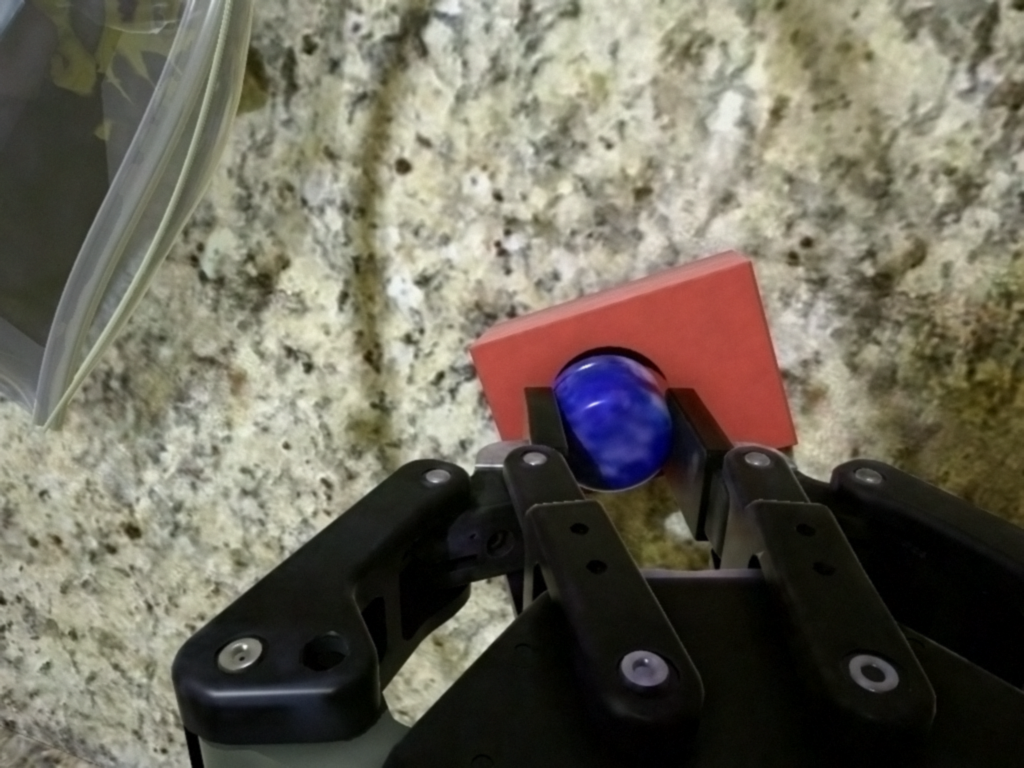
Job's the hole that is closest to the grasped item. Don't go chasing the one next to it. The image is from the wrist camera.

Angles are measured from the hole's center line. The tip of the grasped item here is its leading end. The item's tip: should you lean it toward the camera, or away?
away

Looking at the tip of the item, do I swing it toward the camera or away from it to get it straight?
Away

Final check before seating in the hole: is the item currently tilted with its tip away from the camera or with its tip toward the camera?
It is tilted with its tip 14° toward the camera.

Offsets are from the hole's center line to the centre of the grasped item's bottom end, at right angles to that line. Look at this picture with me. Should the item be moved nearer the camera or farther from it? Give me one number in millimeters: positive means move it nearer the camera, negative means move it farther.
-3.0 mm

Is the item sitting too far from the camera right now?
No

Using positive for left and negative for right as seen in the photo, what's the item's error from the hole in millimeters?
+1.9 mm

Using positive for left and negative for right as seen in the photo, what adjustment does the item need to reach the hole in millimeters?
-1.9 mm

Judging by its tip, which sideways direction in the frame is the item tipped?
Left

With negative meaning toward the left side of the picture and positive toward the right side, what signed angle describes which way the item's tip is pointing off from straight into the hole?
-12°

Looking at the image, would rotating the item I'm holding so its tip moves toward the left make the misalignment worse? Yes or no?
Yes
